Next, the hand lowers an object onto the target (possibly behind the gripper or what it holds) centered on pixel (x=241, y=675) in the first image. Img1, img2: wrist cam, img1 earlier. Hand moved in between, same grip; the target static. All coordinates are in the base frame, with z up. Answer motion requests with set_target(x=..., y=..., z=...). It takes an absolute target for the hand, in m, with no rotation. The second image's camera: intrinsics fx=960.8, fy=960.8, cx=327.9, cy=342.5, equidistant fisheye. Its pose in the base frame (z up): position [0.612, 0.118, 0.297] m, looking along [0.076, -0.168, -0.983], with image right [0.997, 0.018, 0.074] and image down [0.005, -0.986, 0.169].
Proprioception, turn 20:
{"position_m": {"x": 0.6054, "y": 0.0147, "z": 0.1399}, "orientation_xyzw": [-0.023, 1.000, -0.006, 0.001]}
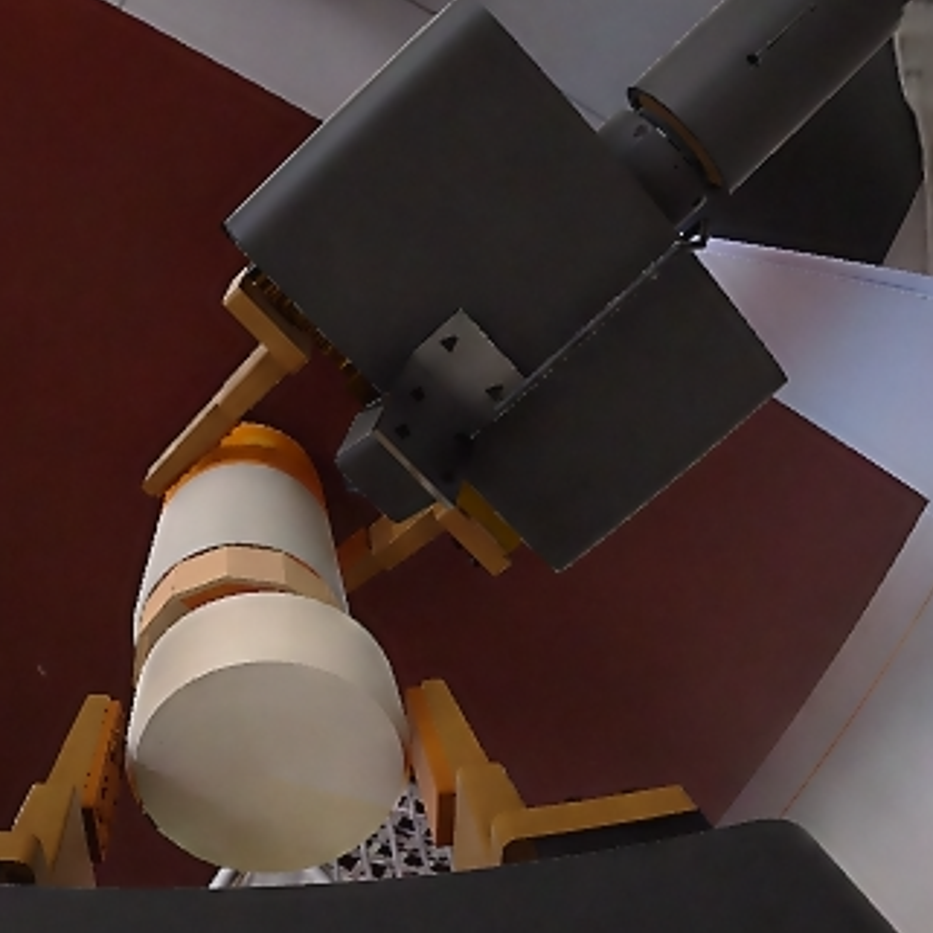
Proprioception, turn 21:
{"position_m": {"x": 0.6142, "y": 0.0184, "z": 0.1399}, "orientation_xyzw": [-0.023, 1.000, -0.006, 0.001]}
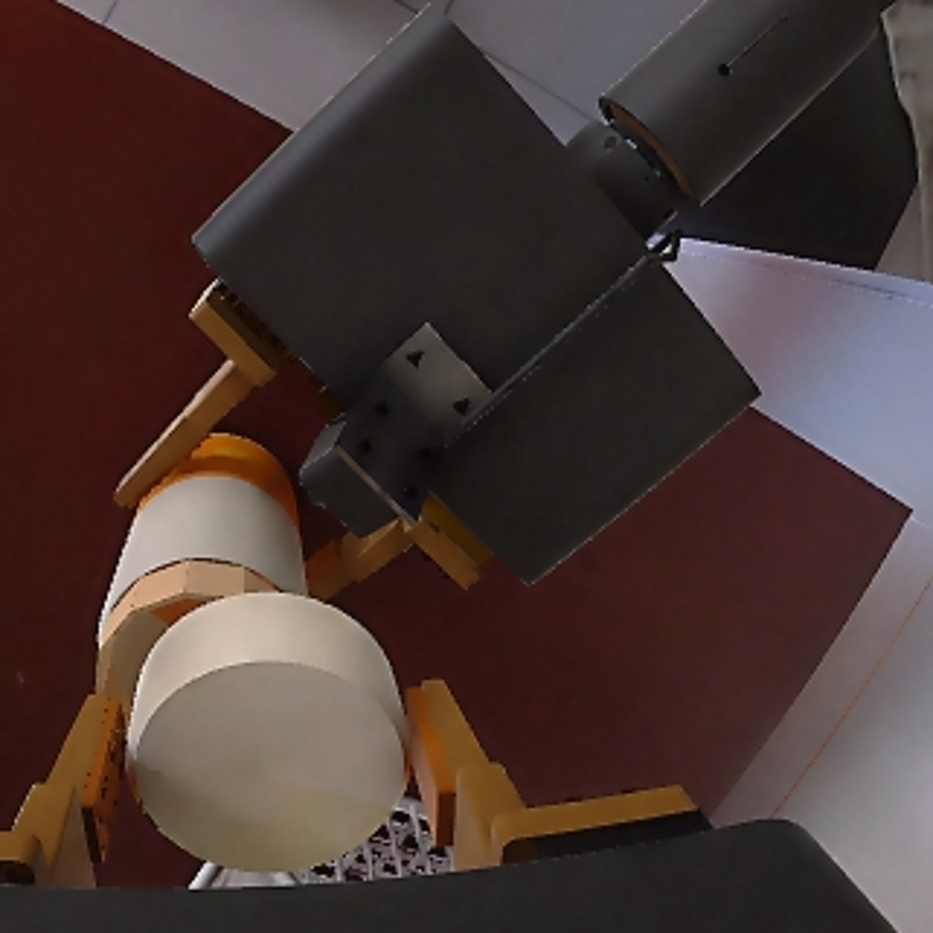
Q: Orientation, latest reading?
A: [-0.023, 1.000, -0.006, 0.001]
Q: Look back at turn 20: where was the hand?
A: {"x": 0.6054, "y": 0.0147, "z": 0.1399}
